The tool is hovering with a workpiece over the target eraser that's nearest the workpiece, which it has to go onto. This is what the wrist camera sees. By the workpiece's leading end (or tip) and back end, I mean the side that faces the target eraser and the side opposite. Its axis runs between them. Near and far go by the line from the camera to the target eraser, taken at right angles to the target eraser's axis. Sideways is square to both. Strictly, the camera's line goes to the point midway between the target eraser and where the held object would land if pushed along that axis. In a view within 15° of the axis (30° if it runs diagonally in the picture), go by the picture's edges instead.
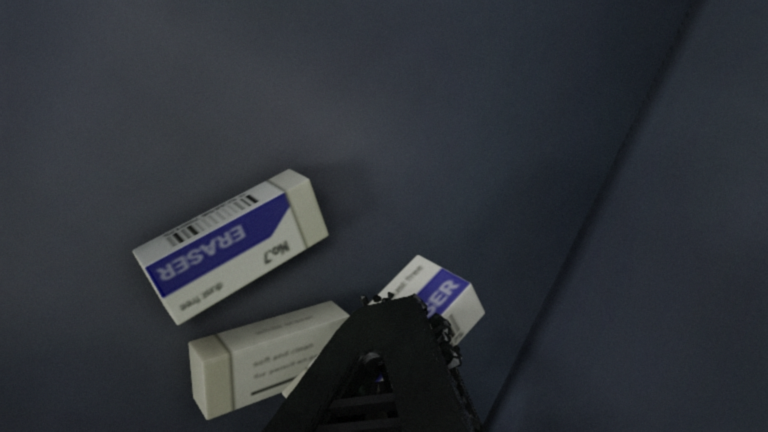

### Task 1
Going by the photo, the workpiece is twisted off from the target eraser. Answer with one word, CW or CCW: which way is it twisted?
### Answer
CCW
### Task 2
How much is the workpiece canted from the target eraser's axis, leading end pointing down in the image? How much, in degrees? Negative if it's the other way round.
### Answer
1.1
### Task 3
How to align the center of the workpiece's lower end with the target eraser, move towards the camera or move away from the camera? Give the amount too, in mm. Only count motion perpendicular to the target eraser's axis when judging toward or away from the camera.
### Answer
Towards, 20.7 mm
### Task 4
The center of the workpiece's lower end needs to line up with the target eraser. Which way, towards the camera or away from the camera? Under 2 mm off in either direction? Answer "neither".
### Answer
Towards
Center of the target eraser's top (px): (246, 250)
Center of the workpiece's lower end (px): (362, 332)
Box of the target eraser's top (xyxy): [142, 177, 331, 328]
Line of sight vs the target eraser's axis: 31.4°
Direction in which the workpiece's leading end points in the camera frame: [-0.61, -0.30, 0.74]
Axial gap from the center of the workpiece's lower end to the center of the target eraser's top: 25.5 mm
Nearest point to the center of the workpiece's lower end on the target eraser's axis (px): (297, 295)
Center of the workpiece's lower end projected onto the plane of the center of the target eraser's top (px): (307, 286)
